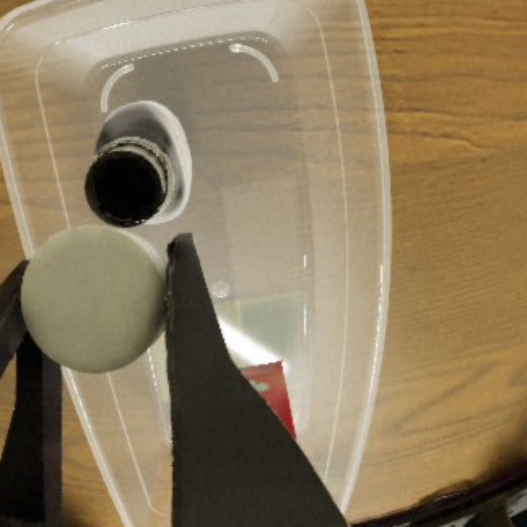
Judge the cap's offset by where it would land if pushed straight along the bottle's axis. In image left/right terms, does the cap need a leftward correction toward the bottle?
Yes

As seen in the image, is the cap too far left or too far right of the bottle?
Too far right

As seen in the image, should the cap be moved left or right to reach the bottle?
Left

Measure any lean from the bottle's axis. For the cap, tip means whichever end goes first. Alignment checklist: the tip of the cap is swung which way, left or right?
right

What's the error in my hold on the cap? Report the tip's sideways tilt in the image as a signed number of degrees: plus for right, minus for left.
3.1°

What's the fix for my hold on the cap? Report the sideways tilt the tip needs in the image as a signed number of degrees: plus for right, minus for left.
-3.1°

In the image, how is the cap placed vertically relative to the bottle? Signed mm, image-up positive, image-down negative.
-15 mm

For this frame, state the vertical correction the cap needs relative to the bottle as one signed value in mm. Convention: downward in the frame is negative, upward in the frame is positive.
+15 mm

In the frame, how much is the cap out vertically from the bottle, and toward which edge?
15 mm, toward the bottom edge

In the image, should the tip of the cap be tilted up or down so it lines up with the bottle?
up
